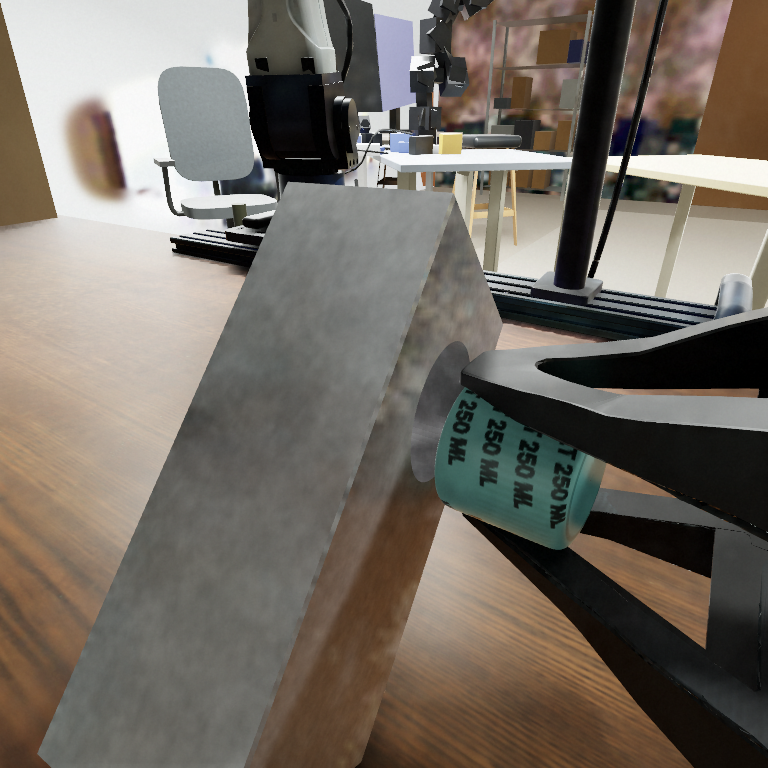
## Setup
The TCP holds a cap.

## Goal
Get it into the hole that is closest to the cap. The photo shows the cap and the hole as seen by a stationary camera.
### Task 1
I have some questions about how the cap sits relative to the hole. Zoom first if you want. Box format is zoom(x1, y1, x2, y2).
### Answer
zoom(350, 300, 630, 580)
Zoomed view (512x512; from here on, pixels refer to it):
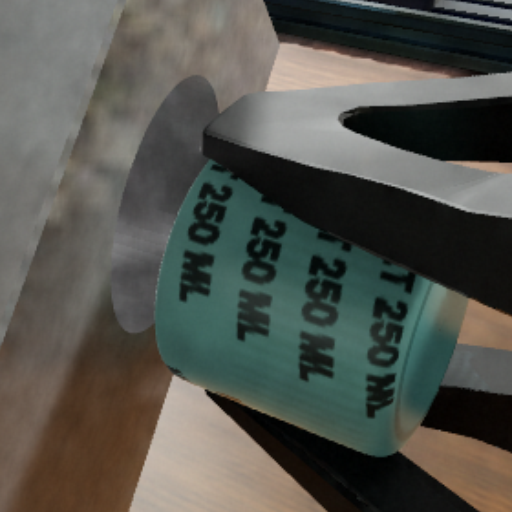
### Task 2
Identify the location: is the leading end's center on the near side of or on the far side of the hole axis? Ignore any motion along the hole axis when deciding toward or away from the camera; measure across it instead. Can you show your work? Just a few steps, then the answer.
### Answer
Leading end at [217, 251], hole at [170, 205]
Gap along the axis ≈ 6.4 mm
Pushed straight in, it lands at [171, 238]
Its miss has a component of 9.8 px to the far side
Scale that way ≈ 2.44 px/mm
Offset = 9.8 / 2.44 = 4.0 mm
Answer: Far side
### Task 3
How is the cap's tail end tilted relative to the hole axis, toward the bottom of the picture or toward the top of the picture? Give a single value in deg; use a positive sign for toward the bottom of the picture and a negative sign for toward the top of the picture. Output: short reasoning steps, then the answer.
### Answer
Leading end at [217, 251]
20 mm back along its center line: [367, 304]
If it were straight, that would be at [374, 297]
The difference has a component of 8.1 px toward the bottom of the picture
At about 8.45 px/mm, that's 8.1 / 8.45 = 1.0 mm
Its tail end leans asin(1.0 / 20) = 3° that way, so its leading end points toward the top of the picture
Answer: 3
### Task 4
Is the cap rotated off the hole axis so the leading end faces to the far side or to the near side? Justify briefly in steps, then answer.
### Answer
If it were straight, the cap would be seen about 75° from end-on
It's seen about 67° from end-on
Its tail end leans 75 - 67 = 8° to the near side, so its leading end points to the far side
Answer: Far side
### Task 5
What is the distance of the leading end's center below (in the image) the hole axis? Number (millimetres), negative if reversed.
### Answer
4.1
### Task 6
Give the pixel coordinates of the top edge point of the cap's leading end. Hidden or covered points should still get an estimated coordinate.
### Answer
[256, 130]
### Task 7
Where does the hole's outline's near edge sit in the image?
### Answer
[124, 189]
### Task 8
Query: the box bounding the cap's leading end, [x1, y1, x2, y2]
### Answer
[146, 127, 275, 373]
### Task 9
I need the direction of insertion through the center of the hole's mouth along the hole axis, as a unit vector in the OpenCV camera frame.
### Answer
[-0.87, -0.23, 0.44]
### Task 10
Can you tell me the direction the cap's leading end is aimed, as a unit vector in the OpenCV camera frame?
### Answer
[-0.79, -0.25, 0.56]
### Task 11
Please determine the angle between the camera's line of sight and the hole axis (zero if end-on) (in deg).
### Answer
71 degrees
